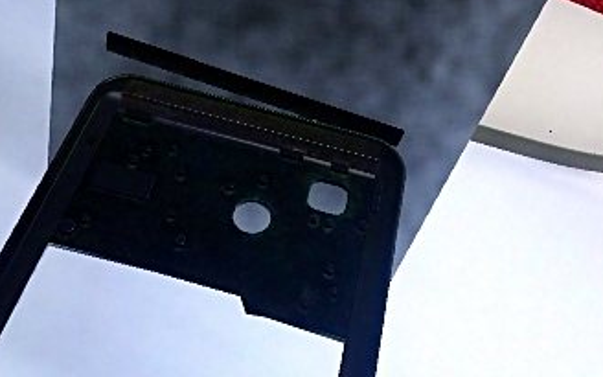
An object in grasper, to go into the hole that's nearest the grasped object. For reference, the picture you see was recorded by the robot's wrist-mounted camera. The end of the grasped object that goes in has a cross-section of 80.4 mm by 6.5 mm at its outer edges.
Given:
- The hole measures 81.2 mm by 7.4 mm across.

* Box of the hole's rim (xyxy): [105, 30, 405, 147]

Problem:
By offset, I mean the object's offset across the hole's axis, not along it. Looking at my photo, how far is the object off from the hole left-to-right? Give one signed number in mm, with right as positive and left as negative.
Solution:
+2.5 mm

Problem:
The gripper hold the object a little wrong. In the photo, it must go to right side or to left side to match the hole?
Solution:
Left side
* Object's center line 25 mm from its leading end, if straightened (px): (225, 192)

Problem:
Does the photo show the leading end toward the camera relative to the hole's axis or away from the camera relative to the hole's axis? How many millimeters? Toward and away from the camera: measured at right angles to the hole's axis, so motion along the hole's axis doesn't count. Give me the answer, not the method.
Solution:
0.1 mm away

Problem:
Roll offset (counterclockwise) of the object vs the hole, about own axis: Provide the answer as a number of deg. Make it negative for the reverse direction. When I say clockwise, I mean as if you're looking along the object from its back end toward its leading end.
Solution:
5

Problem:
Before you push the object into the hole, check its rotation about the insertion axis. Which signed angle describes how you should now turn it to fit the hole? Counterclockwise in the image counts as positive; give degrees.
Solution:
-5°
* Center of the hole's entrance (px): (252, 89)

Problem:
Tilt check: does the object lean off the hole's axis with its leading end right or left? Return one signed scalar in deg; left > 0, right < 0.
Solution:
1

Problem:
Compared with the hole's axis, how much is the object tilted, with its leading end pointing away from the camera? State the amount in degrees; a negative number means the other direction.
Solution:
0

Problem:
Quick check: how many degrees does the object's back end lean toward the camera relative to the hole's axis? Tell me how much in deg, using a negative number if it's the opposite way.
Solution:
0
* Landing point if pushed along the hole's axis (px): (261, 93)
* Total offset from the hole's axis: 2.5 mm
